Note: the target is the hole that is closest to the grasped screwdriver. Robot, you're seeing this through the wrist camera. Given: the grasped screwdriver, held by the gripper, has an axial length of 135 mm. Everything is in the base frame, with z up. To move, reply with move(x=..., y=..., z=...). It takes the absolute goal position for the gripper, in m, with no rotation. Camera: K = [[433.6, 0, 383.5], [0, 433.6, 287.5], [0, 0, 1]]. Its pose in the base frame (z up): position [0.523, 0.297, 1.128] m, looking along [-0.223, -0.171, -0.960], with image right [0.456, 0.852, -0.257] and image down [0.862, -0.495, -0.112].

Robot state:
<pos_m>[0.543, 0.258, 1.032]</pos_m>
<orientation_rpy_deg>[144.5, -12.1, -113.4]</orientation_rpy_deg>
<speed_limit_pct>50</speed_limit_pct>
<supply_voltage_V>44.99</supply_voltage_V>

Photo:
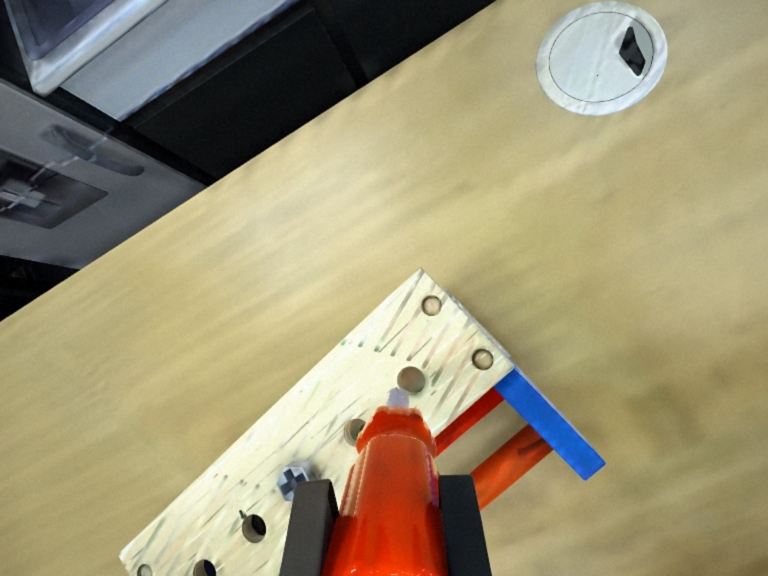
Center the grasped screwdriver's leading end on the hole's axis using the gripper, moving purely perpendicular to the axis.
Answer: move(x=0.541, y=0.260, z=1.032)
